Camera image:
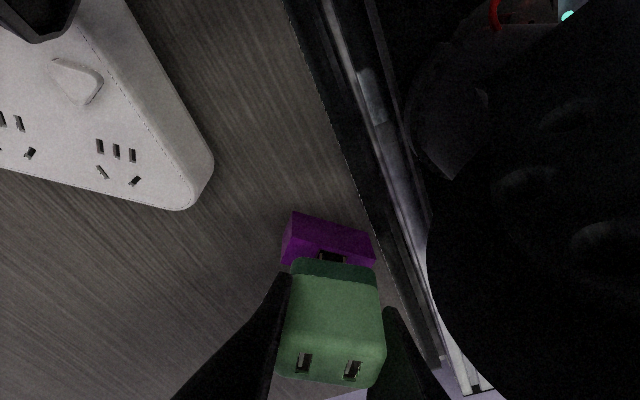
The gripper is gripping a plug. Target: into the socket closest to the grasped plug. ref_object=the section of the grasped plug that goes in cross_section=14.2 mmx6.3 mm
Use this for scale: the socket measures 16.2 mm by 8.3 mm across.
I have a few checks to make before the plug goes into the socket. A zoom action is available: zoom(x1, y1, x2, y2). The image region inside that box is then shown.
zoom(270, 210, 430, 370)
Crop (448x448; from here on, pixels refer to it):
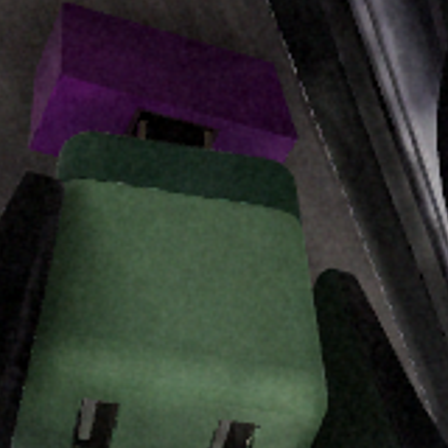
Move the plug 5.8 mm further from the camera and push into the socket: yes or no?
No. Swing the plug's rear end 7° to the right, pivoting on its leading end. Turn it 12° clockwise, as seen from its rear end. Then make that move, and slide it straight in.
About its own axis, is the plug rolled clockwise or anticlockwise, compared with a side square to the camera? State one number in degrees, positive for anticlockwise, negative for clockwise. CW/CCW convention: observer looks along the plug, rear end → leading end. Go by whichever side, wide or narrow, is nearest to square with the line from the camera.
-8
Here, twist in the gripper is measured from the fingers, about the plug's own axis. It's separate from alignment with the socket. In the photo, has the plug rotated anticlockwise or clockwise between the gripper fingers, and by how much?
It has rotated 12° anticlockwise between the fingers.
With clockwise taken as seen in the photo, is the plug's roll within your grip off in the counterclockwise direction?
Yes
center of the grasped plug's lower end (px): (172, 135)
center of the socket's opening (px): (170, 135)
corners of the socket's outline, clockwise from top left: (141, 110), (214, 130), (198, 159), (127, 140)
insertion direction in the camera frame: [-0.06, -0.50, 0.87]
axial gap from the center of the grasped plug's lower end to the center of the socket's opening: 6.8 mm
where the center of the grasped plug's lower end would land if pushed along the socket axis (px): (169, 113)
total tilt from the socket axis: 7°
